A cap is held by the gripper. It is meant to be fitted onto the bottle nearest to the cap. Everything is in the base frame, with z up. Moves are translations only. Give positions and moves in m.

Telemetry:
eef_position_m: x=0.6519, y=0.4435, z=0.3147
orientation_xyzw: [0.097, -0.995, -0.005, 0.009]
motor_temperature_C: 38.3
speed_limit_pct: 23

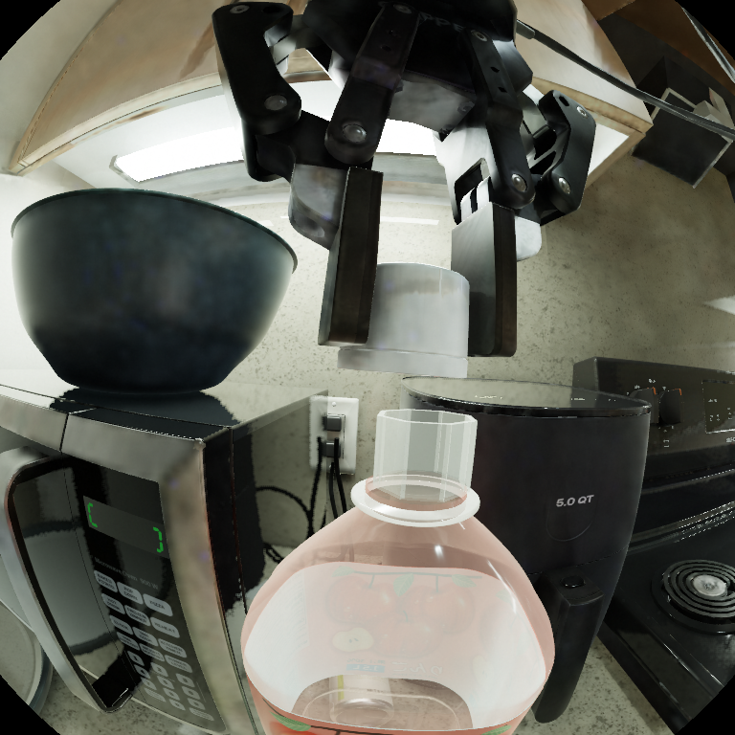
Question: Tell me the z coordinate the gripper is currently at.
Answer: 0.3147 m
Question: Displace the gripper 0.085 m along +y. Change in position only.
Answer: x=0.0000, y=0.0850, z=0.0000
